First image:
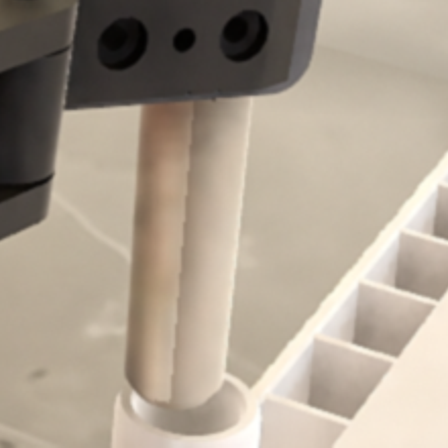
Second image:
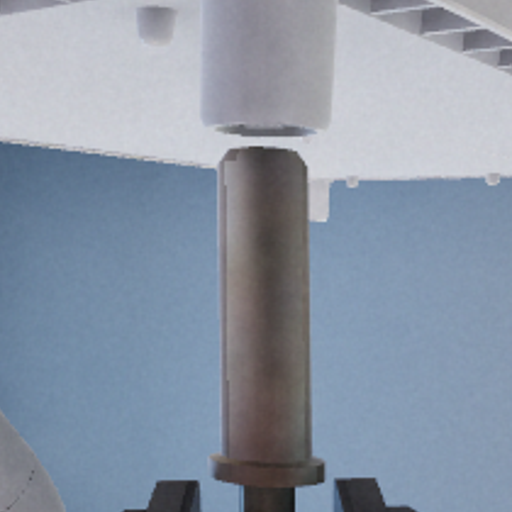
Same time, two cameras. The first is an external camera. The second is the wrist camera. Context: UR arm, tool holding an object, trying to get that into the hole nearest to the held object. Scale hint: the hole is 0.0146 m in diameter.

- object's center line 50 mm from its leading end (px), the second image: [256, 471]
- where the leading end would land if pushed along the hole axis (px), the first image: [169, 408]
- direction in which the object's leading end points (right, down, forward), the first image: [-0.06, 0.90, 0.42]
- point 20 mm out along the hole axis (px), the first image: [199, 277]
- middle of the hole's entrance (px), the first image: [188, 401]
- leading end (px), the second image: [262, 149]
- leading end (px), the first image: [170, 389]
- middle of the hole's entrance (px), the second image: [265, 131]
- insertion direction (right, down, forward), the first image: [-0.06, 0.90, 0.43]
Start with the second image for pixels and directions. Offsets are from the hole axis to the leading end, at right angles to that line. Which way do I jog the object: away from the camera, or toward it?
away
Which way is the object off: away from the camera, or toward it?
toward
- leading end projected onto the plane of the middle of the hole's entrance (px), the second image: [263, 128]
